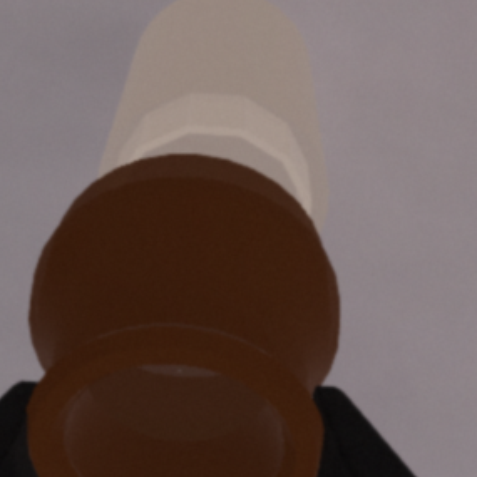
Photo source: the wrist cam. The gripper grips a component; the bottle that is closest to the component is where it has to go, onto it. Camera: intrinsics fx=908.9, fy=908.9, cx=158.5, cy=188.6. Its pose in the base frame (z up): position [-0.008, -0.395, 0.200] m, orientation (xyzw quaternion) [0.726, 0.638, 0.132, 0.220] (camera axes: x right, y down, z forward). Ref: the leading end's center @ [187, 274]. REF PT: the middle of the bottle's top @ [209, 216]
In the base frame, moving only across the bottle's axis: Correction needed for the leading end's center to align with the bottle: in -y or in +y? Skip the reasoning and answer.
+y
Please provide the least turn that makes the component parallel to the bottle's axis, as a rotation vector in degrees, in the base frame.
[1, -1, 0]
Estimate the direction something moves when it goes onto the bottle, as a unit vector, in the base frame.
[0.00, 0.00, -1.00]
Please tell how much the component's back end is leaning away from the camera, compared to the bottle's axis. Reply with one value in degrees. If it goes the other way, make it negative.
1
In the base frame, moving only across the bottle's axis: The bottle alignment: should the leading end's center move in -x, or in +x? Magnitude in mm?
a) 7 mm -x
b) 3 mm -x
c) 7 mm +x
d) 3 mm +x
c
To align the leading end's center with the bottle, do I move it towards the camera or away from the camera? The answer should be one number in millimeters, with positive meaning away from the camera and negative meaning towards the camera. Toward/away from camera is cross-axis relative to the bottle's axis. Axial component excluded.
7
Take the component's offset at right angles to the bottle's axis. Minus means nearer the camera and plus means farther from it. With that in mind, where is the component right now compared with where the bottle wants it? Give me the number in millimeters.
-7 mm
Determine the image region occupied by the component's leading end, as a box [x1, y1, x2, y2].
[52, 154, 325, 377]
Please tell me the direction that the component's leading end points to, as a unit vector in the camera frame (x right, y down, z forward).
[0.08, -0.51, 0.86]
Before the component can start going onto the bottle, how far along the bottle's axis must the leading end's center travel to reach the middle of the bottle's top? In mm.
28 mm
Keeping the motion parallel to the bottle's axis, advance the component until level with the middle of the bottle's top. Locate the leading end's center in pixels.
[197, 179]
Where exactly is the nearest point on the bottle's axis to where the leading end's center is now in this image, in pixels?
[201, 314]
